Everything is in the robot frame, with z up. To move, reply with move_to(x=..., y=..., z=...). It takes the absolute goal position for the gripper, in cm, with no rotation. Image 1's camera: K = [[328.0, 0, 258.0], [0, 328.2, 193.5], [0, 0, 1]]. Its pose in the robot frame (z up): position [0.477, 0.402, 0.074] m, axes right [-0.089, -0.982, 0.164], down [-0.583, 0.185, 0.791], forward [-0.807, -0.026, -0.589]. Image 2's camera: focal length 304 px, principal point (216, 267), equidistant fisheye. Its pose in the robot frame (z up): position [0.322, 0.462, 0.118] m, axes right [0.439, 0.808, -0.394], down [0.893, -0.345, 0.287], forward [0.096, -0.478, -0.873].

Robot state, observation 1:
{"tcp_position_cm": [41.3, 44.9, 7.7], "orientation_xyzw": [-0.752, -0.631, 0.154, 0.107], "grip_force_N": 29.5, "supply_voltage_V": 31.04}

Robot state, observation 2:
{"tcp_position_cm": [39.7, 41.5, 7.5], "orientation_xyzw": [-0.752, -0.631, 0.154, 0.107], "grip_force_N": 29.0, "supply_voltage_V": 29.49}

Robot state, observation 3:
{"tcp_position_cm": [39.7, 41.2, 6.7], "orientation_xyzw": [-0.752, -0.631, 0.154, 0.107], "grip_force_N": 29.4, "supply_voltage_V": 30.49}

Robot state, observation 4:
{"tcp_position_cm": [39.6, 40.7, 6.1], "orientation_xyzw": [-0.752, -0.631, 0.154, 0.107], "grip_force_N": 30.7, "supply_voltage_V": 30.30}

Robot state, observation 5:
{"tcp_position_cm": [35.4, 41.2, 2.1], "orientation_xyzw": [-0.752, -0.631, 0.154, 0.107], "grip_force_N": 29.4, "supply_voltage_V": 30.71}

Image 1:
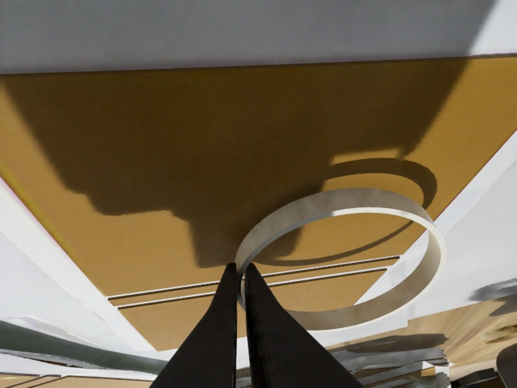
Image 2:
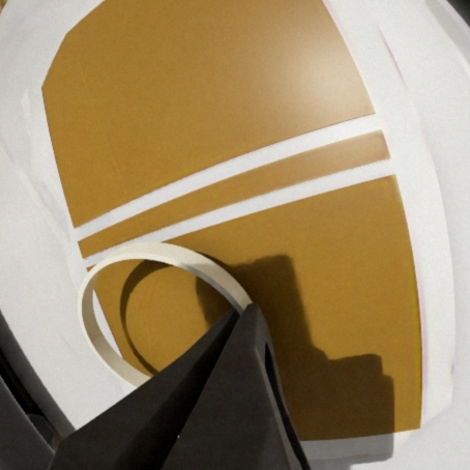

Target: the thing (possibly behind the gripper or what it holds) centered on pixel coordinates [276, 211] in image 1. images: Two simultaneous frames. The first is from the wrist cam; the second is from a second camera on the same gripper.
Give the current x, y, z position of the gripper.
[35.4, 41.2, 2.1]

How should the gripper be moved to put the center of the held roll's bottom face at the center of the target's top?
move_to(x=38.0, y=43.2, z=0.7)

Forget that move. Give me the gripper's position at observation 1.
[41.3, 44.9, 7.7]

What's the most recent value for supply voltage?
30.71 V
